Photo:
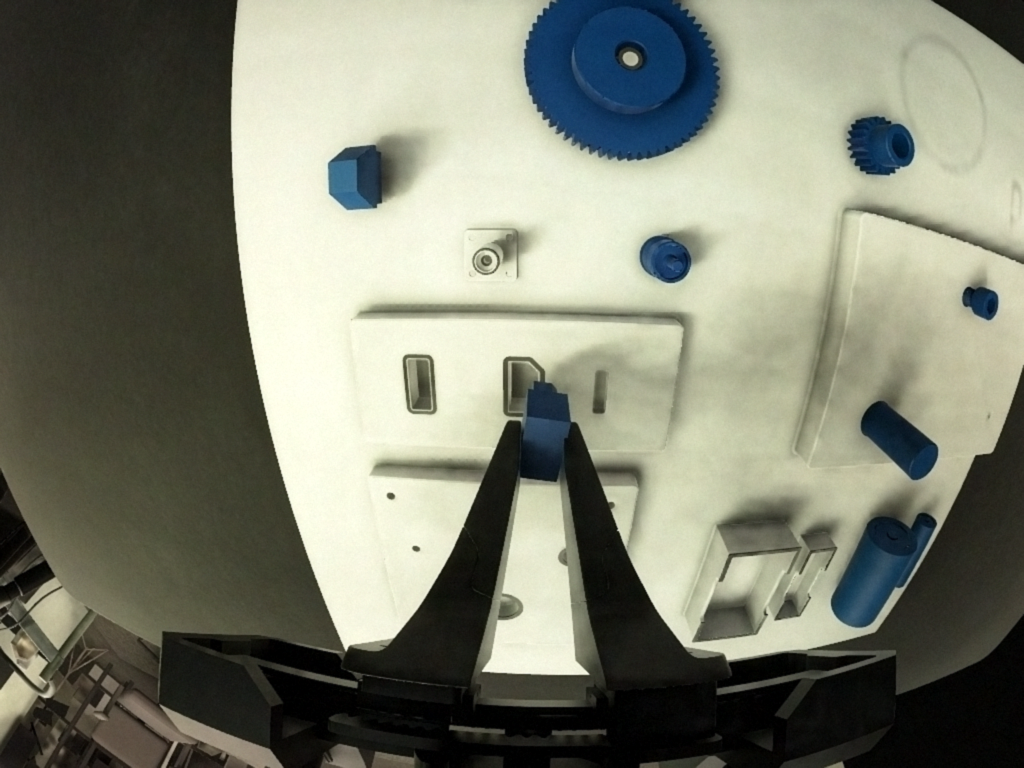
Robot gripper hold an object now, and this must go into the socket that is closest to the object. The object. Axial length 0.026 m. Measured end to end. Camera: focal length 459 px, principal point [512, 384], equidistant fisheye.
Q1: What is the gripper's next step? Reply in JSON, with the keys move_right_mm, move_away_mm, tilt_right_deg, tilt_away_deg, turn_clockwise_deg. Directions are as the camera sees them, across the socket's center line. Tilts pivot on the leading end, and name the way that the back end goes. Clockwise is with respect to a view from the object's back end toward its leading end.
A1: {"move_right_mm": -6.2, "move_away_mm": -1.3, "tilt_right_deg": -1, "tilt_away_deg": -4, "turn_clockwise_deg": 0}

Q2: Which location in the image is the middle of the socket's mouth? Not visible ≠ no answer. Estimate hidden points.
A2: [523, 387]

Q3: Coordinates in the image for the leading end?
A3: [541, 404]

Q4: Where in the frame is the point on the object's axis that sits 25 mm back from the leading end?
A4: [542, 448]

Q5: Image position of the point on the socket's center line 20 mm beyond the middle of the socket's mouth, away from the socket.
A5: [521, 413]

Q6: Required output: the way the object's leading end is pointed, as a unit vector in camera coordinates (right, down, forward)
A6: [0.05, -0.46, 0.89]

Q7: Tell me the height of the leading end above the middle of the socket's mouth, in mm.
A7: 10.2 mm

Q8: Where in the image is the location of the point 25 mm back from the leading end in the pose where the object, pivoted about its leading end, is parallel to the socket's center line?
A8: [541, 443]

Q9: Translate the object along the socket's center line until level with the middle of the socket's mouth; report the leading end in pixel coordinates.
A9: [541, 391]
